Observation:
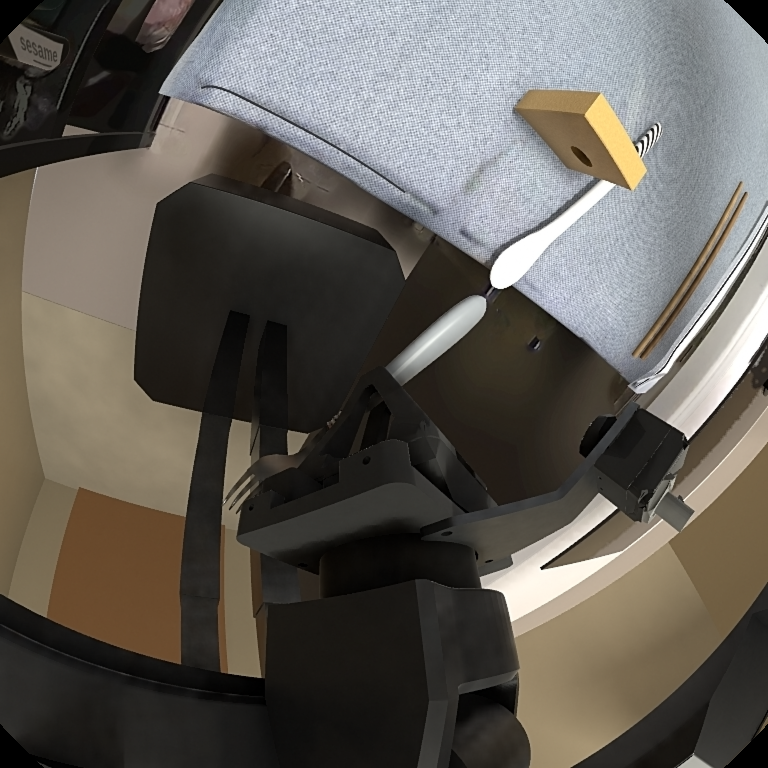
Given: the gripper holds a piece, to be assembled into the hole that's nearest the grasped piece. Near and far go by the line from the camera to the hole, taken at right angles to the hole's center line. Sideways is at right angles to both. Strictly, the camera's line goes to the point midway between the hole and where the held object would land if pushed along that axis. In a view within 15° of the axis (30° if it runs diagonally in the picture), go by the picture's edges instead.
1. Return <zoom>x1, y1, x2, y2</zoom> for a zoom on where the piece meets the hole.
<zoom>360, 100, 660, 400</zoom>
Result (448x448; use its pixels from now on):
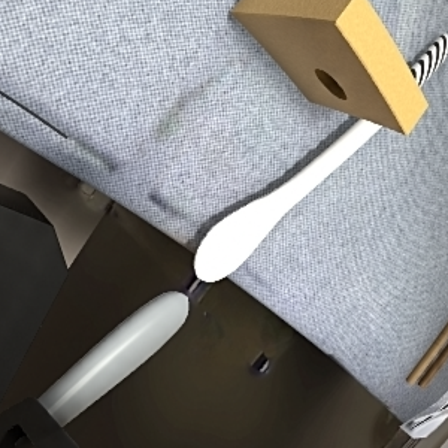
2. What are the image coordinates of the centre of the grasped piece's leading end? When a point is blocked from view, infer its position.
(186, 297)
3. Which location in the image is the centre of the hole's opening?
(330, 84)
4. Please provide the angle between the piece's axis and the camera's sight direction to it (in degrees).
71.9°
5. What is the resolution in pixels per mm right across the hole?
2.8
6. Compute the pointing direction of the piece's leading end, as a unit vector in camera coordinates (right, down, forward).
[0.76, -0.65, -0.06]
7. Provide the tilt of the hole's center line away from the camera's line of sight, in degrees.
66.8°
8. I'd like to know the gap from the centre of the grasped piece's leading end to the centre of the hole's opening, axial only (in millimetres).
100.1 mm
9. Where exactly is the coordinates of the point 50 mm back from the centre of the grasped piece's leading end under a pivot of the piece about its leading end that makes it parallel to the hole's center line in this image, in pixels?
(108, 397)
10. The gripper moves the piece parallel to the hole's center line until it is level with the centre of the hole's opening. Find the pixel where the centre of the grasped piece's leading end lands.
(340, 93)
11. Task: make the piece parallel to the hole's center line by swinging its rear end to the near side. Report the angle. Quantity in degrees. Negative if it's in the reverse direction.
-23.0
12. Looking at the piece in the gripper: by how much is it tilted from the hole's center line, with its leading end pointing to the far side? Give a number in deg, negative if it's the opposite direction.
23.0
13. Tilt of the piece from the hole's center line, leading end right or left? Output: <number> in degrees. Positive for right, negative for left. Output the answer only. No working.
11.3
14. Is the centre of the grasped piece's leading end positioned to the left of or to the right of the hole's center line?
right
